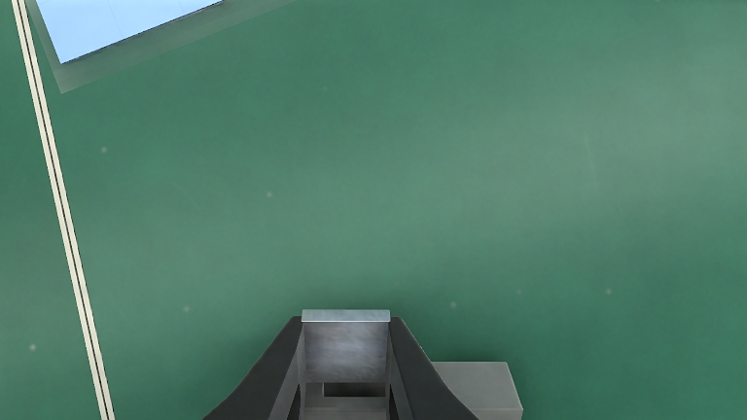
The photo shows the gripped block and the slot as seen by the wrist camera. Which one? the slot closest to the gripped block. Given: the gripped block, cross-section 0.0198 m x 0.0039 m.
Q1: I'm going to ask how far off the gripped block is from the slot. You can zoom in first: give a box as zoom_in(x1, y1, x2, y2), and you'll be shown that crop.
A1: zoom_in(260, 190, 490, 420)
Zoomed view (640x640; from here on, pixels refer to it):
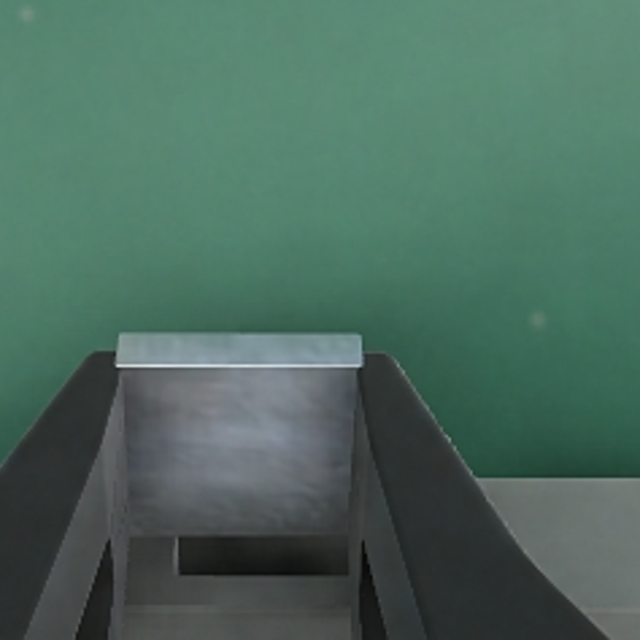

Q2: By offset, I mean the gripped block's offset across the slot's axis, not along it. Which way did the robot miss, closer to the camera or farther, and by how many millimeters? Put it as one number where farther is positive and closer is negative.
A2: +2 mm

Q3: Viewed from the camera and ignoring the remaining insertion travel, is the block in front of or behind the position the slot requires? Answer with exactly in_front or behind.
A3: behind

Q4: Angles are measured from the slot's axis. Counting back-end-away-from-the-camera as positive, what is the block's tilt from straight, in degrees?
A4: -2 degrees

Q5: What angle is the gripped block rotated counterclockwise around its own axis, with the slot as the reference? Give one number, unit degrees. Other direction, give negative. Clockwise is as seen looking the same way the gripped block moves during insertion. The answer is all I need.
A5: +1

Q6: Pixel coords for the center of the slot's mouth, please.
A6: (298, 549)

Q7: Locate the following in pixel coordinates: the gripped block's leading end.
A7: (240, 518)

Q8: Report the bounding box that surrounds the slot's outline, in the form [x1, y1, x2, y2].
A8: [171, 523, 424, 576]

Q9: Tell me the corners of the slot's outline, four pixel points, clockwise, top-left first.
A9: (176, 523), (419, 524), (424, 576), (171, 576)

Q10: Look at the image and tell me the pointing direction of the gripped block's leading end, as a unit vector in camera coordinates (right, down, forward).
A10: [-0.03, 0.86, 0.50]

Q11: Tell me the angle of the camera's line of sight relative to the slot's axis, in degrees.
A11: 41

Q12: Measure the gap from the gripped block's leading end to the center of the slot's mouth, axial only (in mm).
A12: 1

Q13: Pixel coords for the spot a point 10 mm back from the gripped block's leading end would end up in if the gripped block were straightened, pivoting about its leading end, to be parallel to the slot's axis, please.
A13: (239, 433)

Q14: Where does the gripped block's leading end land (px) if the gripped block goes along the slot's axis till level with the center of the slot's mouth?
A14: (240, 528)
